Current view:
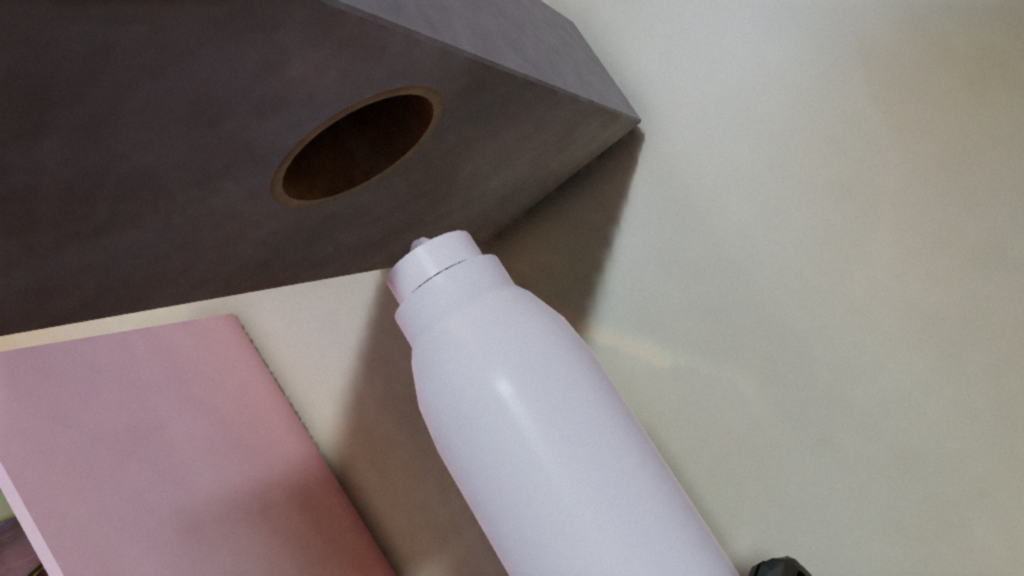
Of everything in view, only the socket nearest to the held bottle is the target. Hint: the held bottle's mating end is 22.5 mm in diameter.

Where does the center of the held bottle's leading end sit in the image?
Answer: [416, 239]
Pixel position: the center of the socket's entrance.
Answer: [360, 150]
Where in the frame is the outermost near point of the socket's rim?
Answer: [340, 118]
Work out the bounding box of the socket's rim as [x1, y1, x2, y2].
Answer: [282, 94, 433, 200]
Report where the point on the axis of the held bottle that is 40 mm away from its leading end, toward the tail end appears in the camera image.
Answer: [580, 505]
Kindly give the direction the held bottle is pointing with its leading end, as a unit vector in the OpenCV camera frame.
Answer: [-0.53, -0.82, 0.23]
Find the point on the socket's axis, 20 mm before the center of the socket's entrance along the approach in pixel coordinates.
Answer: [438, 271]
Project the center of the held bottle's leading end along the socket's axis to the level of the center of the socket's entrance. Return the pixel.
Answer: [359, 150]
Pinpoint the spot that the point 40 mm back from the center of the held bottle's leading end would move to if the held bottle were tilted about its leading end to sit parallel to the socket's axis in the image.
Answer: [582, 499]
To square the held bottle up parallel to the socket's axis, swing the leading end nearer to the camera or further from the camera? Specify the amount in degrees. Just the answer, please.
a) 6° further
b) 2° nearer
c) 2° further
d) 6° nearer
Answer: d
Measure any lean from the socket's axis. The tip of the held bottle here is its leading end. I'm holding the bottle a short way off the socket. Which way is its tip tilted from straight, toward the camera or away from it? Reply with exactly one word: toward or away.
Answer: away
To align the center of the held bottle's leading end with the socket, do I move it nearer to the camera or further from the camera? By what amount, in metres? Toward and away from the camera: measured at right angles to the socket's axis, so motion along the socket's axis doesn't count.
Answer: 0.000 m
